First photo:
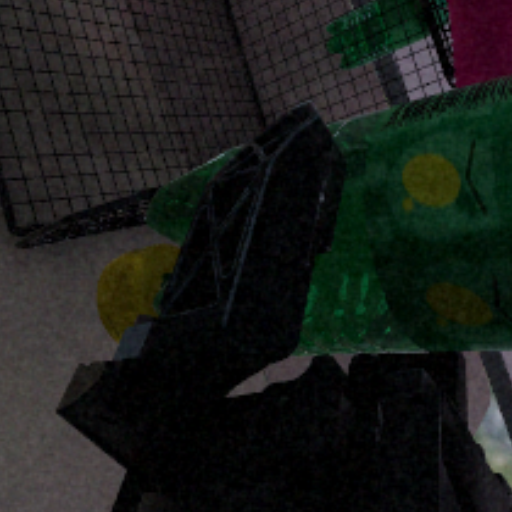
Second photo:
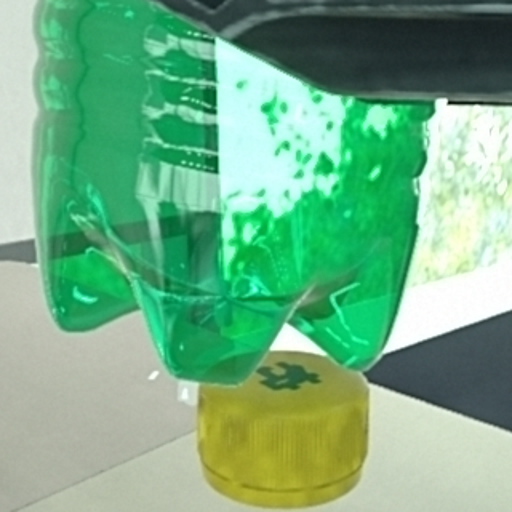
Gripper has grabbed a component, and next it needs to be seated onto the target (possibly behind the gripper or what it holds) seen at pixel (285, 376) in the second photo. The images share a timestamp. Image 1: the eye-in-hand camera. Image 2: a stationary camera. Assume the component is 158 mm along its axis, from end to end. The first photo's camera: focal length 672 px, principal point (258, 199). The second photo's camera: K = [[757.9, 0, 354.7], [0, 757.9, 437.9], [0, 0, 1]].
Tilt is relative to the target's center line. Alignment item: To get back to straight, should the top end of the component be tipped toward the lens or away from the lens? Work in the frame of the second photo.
The top end should be tipped 3° toward the lens.
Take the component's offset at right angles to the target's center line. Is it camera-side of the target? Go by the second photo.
No.
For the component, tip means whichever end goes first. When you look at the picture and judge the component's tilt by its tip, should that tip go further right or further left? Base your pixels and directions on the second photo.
The tip should go further right.
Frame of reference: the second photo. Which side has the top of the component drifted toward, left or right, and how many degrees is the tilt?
Right, 6°
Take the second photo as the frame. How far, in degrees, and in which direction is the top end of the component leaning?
6° to the right
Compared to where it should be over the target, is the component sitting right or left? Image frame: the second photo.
left
